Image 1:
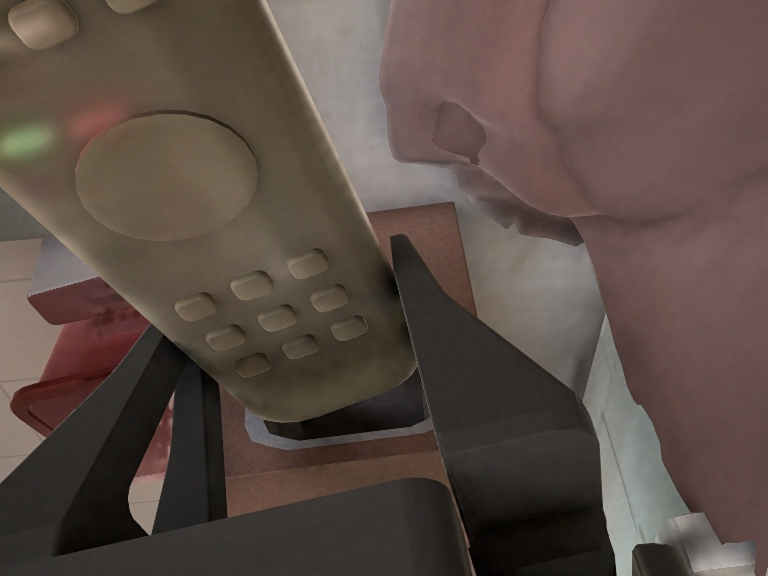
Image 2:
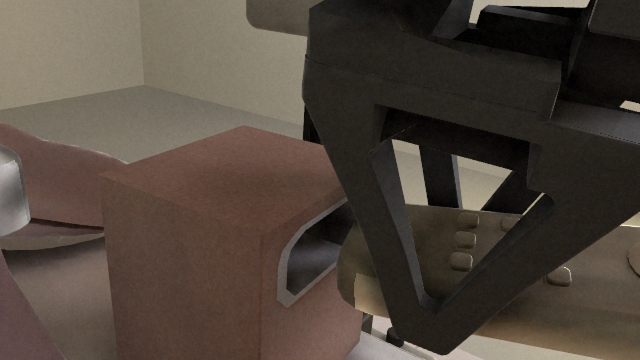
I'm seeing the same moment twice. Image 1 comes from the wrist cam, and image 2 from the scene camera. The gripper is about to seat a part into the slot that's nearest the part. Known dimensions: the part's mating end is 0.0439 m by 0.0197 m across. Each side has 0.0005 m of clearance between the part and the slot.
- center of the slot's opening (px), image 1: x=352, y=397
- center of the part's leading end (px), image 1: x=346, y=383
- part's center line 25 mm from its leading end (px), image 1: x=311, y=336
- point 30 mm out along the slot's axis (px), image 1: x=335, y=326
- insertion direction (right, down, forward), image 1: [0.09, 0.63, 0.77]
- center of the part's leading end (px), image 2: x=346, y=248
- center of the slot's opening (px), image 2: x=326, y=242
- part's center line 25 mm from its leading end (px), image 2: x=426, y=259
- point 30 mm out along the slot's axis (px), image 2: x=414, y=273
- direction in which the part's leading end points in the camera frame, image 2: [-0.94, -0.09, 0.33]
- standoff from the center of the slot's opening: 6.7 mm
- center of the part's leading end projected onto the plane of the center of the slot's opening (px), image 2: x=327, y=241
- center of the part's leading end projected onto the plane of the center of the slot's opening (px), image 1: x=350, y=398
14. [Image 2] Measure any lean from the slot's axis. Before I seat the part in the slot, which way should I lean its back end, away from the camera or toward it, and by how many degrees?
Toward the camera, by 6.4 degrees.
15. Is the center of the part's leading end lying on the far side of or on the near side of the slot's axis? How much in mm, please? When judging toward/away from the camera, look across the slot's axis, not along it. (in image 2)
far side, 0.4 mm
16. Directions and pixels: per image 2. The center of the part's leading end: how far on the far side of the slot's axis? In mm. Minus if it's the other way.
+0.4
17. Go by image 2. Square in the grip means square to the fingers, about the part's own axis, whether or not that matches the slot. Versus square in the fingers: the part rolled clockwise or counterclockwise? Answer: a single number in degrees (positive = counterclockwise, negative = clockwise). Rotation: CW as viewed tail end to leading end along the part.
+5.3
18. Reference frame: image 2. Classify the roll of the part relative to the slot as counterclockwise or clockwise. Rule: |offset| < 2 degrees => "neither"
counterclockwise
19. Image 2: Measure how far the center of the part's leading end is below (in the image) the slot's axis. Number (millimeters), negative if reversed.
-0.5
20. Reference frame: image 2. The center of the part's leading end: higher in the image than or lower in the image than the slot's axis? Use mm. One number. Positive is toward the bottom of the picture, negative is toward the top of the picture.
-0.5
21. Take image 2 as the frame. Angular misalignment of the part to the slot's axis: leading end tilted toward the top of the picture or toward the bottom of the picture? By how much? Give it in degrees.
down, 10.9 degrees
